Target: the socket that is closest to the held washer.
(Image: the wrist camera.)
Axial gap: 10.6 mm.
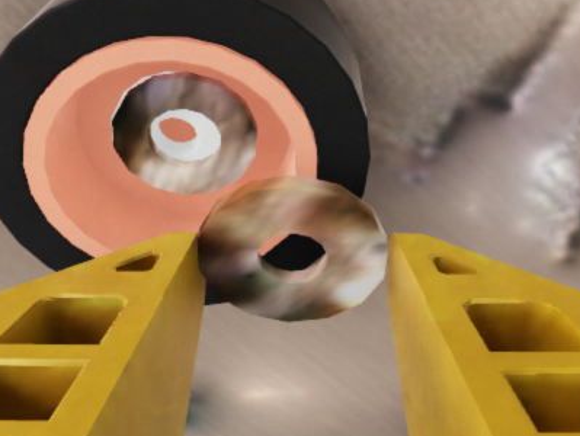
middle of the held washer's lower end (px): (292, 247)
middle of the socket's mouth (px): (170, 172)
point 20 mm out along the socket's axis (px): (140, 267)
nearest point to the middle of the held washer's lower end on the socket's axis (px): (155, 218)
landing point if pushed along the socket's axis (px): (293, 200)
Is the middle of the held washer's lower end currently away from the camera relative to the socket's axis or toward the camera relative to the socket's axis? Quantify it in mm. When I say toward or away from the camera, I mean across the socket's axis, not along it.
2 mm away
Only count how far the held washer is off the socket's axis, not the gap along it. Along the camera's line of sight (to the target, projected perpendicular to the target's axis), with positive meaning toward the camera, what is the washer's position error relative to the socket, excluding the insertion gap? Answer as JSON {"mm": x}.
{"mm": -2}
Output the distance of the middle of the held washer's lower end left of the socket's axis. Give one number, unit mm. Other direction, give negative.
-22
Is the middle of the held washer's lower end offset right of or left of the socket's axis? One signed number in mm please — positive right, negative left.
22
